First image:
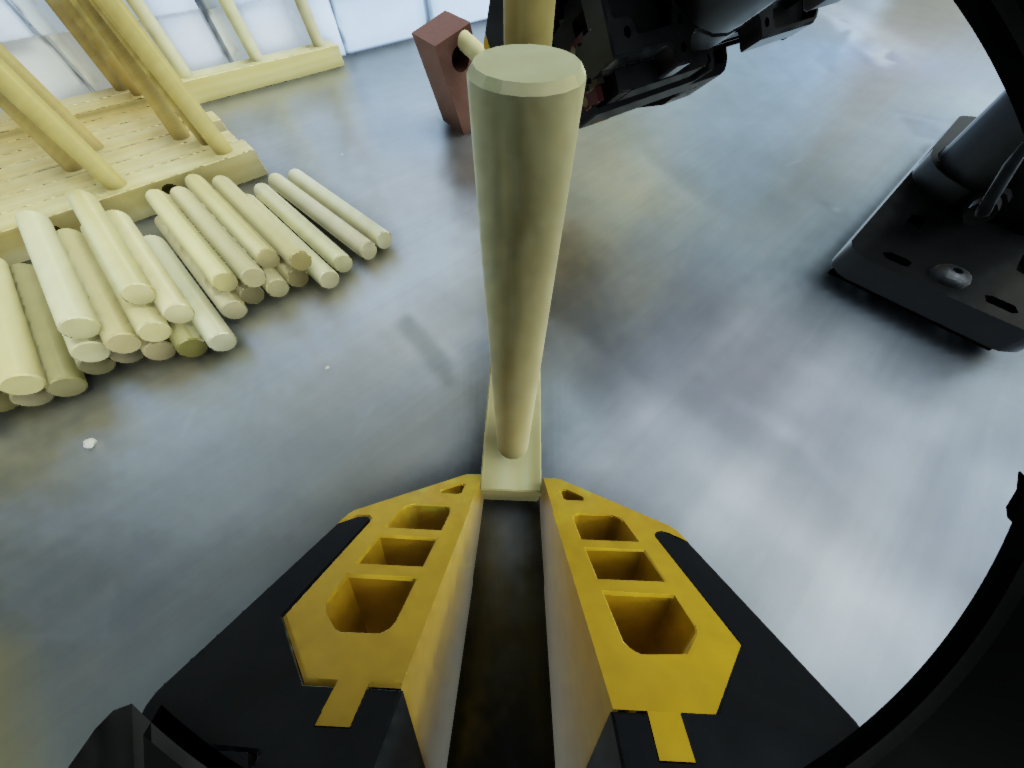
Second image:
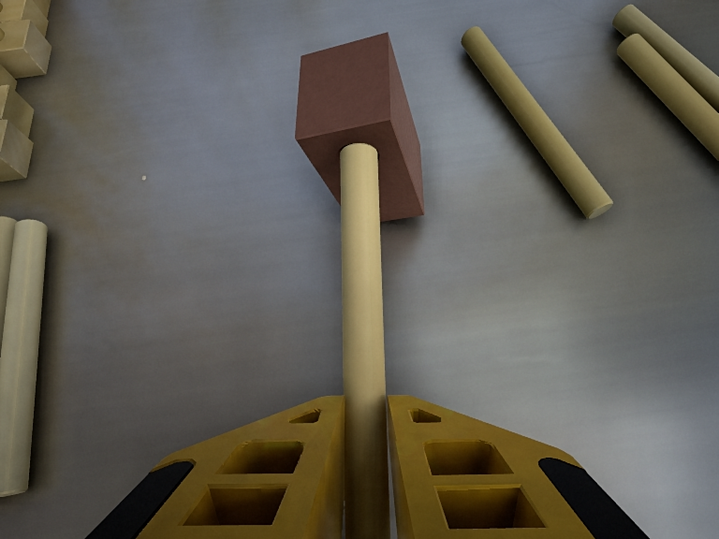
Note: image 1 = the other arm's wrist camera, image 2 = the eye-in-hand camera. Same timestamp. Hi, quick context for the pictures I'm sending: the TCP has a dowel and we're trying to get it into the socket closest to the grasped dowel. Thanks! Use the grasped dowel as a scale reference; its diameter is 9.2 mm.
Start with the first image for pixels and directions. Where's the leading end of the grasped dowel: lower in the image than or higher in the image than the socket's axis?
higher
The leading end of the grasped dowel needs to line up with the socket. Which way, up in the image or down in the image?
down
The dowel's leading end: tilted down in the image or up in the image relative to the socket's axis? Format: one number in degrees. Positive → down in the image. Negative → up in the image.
-8
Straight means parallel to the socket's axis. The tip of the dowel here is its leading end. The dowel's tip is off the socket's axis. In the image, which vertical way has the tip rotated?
Up
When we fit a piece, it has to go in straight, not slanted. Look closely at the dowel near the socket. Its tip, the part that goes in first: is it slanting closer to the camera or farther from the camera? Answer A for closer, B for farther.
A
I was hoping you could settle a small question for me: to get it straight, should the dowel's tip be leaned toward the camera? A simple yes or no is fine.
No
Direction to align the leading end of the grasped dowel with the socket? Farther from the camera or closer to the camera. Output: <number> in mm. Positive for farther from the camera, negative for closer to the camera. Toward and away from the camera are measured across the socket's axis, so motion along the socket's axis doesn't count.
3.3
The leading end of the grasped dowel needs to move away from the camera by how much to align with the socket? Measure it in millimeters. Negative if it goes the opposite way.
3.3
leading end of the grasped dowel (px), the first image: [463, 40]
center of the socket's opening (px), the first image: [460, 59]
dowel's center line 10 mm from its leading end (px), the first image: [473, 49]
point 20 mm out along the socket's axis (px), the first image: [478, 69]
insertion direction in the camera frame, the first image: [-0.57, -0.71, 0.42]
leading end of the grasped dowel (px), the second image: [358, 151]
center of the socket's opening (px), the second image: [357, 157]
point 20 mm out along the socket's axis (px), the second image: [357, 222]
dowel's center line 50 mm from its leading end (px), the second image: [363, 358]
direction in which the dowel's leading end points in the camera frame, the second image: [-0.02, -0.97, 0.23]
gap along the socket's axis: 5.1 mm
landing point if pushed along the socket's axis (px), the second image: [358, 135]
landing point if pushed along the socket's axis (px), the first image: [459, 38]
